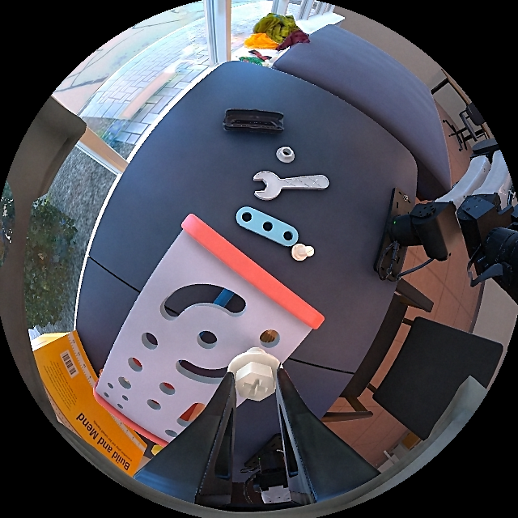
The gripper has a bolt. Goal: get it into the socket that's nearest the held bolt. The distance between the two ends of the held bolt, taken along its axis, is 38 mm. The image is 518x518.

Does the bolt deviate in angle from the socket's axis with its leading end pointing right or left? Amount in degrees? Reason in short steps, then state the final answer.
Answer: Leading end at [255, 354]
30 mm back along its center line: [254, 379]
If it were straight, that would be at [259, 378]
The difference has a component of 4.6 px left
At about 1.77 px/mm, that's 4.6 / 1.77 = 2.6 mm
Its back end leans asin(2.6 / 30) = 5° that way, so its leading end points right
Answer: right, 5 deg
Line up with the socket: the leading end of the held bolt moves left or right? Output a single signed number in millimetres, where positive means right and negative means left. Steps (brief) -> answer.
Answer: Leading end at [255, 354], socket at [269, 339]
Gap along the axis ≈ 9.1 mm
Pushed straight in, it lands at [254, 348]
Its miss has a component of 17.3 px left
Scale that way ≈ 1.33 px/mm
Offset = 17.3 / 1.33 = 13.0 mm
Answer: 13.0
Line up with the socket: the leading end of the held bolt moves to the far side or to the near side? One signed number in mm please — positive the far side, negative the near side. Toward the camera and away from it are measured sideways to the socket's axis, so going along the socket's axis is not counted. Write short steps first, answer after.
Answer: Leading end at [255, 354], socket at [269, 339]
Gap along the axis ≈ 9.1 mm
Pushed straight in, it lands at [254, 348]
Its miss has a component of 5.4 px to the far side
Scale that way ≈ 1.14 px/mm
Offset = 5.4 / 1.14 = 4.7 mm
Answer: -4.7
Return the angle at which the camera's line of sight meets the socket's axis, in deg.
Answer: 27 deg
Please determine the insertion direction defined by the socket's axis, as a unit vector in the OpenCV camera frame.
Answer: [-0.10, 0.00, 1.00]
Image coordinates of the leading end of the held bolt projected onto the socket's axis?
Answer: [271, 344]
